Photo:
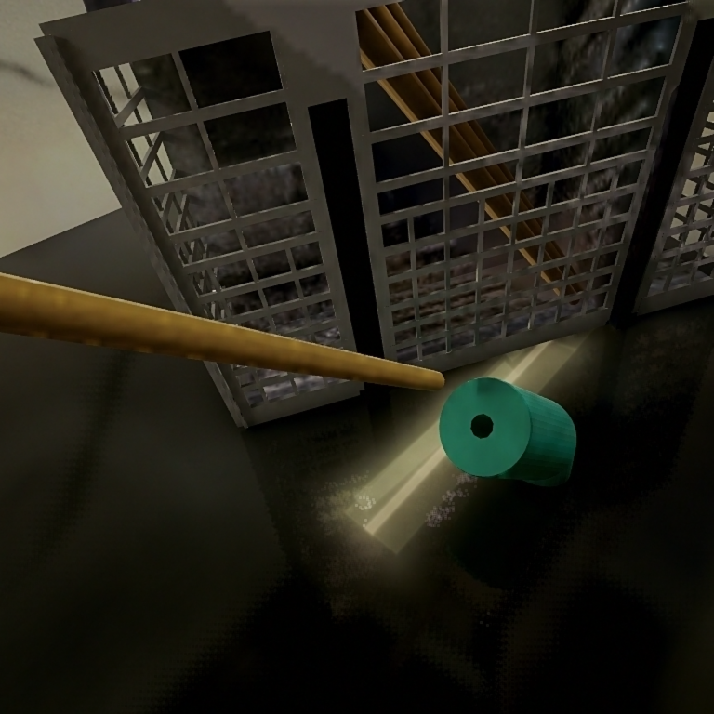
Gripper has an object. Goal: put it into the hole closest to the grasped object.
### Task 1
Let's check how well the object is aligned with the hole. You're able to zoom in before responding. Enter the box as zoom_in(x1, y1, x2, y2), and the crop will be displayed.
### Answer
zoom_in(360, 280, 540, 460)
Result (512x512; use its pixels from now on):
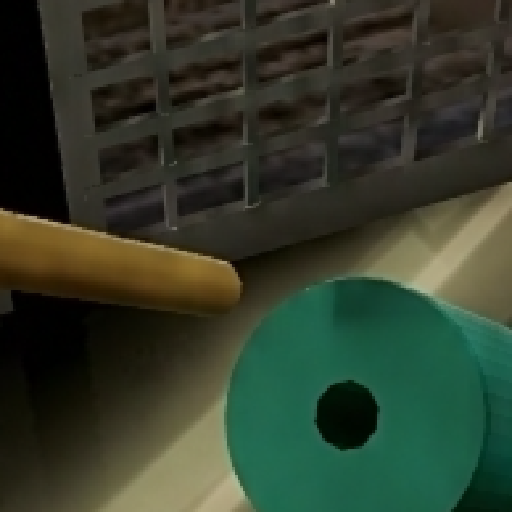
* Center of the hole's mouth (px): (346, 415)
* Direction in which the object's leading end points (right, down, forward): [0.69, 0.14, 0.71]
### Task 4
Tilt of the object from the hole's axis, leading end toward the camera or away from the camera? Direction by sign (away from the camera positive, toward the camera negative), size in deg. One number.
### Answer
-3
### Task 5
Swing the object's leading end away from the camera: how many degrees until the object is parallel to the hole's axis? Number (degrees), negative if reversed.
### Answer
3
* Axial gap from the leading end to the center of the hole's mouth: 14.3 mm
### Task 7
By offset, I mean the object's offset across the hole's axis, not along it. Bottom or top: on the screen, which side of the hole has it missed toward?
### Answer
top
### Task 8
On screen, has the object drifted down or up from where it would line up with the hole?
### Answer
Up
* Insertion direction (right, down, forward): [0.64, 0.21, 0.74]
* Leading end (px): (223, 289)
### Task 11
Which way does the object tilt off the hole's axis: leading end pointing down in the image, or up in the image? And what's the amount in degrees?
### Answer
Up, 4°
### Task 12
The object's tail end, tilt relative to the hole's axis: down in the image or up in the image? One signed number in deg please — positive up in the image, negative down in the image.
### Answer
-4
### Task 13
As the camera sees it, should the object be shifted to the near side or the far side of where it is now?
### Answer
the near side
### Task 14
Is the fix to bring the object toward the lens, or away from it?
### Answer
Toward the lens, 6.3 mm.
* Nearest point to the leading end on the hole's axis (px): (265, 396)
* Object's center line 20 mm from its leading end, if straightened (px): (79, 242)
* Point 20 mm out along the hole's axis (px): (228, 388)
